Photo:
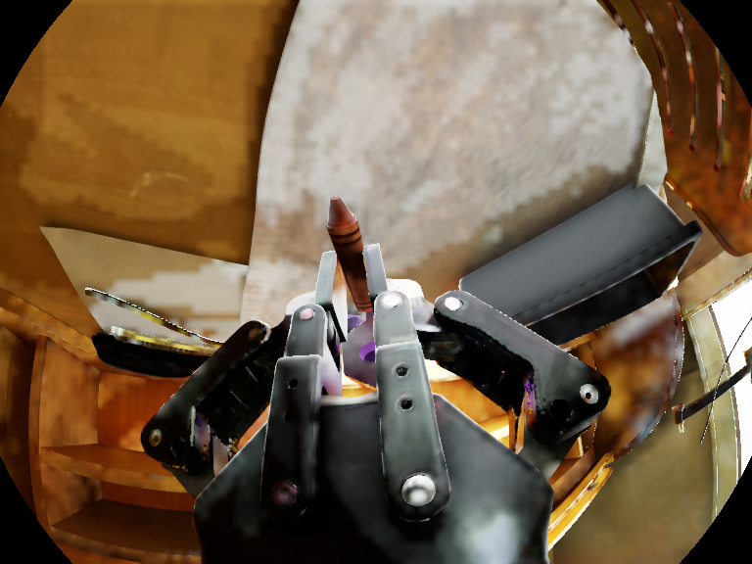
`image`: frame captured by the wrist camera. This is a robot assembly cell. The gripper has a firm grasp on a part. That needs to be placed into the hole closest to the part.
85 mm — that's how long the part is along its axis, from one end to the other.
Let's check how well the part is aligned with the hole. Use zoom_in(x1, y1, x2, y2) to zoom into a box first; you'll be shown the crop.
zoom_in(290, 220, 460, 390)
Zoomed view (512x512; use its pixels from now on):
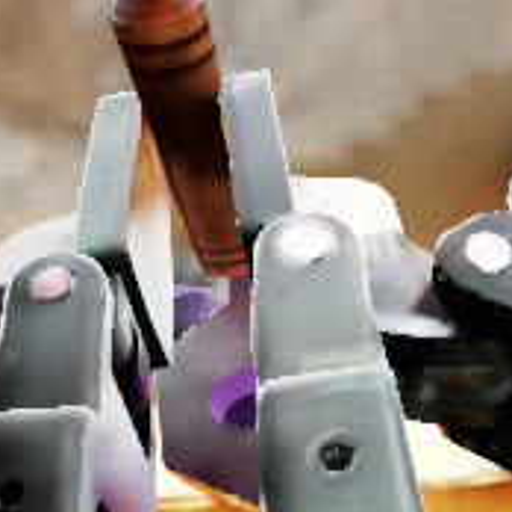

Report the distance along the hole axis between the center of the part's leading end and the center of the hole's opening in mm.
Can't tell exactly when looking along the axis: roughly 0 to 17 mm. A look from the side would help.
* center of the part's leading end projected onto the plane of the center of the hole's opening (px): (235, 272)

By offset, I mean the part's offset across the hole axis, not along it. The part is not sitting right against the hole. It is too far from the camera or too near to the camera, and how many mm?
Too far from the camera, by 25.8 mm.

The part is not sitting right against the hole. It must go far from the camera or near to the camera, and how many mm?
Near to the camera, by 25.8 mm.
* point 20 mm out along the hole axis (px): (243, 370)
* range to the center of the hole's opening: 16.6 cm
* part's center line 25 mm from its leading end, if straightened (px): (214, 206)

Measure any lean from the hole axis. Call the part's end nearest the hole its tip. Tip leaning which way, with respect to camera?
Toward the camera.

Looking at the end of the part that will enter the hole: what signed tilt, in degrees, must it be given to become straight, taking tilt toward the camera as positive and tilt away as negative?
-5°
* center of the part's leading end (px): (232, 262)
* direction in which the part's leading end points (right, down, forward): [0.11, 0.53, 0.84]
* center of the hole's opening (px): (254, 397)
